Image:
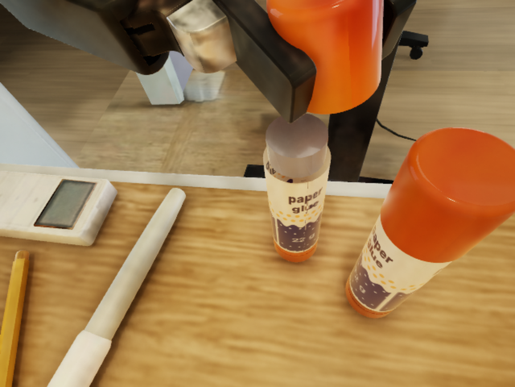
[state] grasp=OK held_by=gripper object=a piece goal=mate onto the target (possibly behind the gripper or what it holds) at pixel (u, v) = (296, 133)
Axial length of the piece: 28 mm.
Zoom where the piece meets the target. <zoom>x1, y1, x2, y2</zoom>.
<zoom>200, 0, 450, 250</zoom>
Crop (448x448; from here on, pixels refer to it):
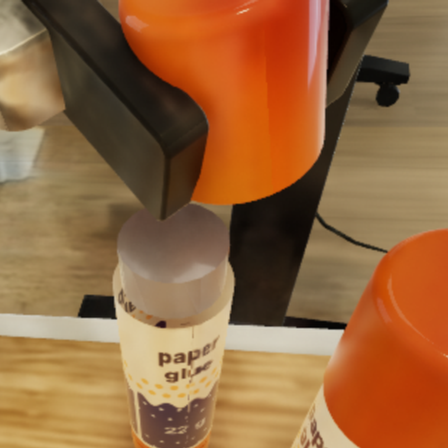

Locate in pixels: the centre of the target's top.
(172, 239)

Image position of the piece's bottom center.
(237, 147)

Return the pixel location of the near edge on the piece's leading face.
(236, 206)

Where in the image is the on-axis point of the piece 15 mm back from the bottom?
(227, 62)

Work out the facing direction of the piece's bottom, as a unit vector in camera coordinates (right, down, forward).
[0.30, 0.51, 0.81]

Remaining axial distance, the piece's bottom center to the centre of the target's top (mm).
17 mm

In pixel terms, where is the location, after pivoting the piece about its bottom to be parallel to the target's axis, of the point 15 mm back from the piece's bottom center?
(248, 56)

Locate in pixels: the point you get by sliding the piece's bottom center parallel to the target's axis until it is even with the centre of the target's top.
(227, 224)

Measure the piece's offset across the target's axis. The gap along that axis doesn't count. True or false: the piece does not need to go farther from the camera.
True

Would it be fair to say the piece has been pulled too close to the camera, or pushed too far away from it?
pushed

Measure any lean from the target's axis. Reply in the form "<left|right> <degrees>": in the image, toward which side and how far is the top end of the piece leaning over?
left 11

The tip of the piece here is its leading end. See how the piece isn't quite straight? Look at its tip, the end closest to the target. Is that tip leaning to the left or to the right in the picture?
Right

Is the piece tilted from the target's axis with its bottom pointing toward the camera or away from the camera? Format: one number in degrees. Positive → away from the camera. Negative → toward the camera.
+3

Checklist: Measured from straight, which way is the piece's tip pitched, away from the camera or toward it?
The tip is pitched 3° away from the camera.
